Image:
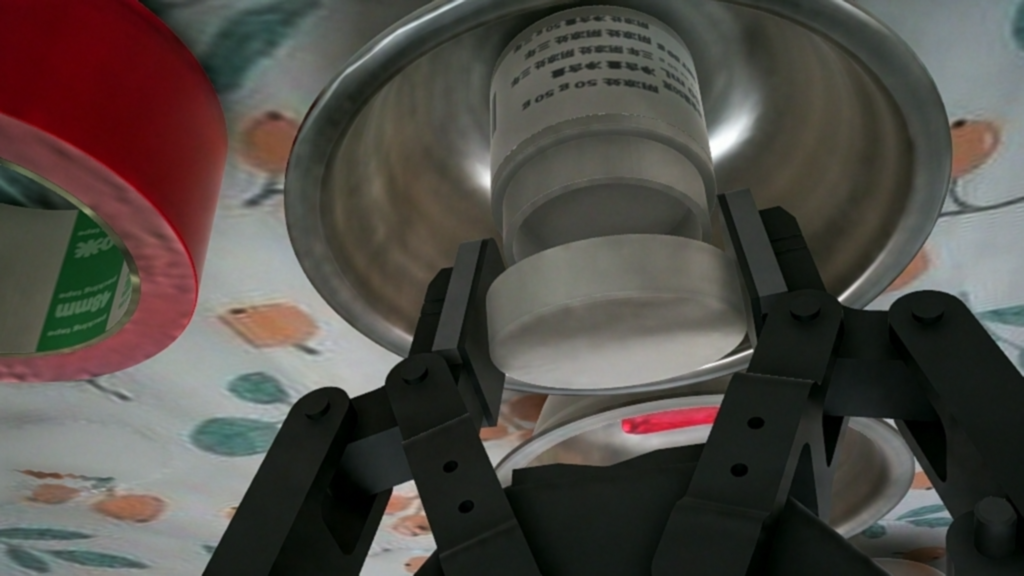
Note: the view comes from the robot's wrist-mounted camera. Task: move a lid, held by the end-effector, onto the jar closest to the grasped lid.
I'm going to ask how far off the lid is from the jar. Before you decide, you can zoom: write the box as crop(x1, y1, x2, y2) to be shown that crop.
crop(400, 90, 780, 470)
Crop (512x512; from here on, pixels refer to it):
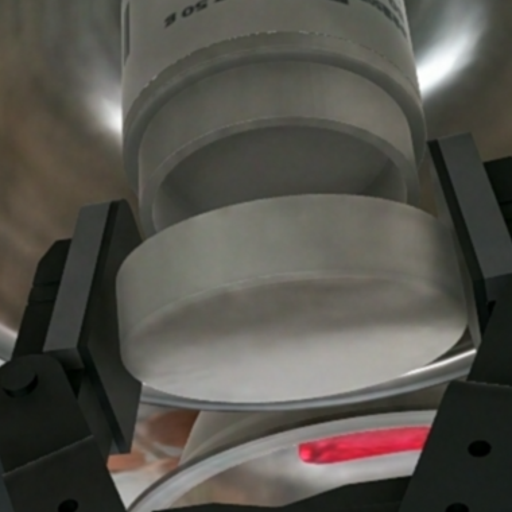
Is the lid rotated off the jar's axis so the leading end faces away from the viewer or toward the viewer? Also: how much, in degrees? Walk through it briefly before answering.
If it were straight, the lid would be seen about 54° from end-on
It's seen about 66° from end-on
Its tail end leans 66 - 54 = 12° away from the viewer, so its leading end points toward the viewer
=> 12° toward
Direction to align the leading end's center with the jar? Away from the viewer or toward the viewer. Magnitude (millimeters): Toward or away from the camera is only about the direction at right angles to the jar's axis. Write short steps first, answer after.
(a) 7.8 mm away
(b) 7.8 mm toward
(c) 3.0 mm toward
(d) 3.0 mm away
Leading end at [284, 271], jar at [279, 211]
Gap along the axis ≈ 9.2 mm
Pushed straight on, it lands at [279, 223]
Its miss has a component of 12.1 px away from the viewer
Scale that way ≈ 3.99 px/mm
Offset = 12.1 / 3.99 = 3.0 mm
=> c
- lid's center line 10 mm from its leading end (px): [291, 333]
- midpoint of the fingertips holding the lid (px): [284, 225]
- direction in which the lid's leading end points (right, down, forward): [-0.07, -0.91, 0.41]
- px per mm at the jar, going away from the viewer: 4.0
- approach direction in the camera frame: [-0.02, -0.81, 0.59]
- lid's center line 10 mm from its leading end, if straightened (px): [289, 327]
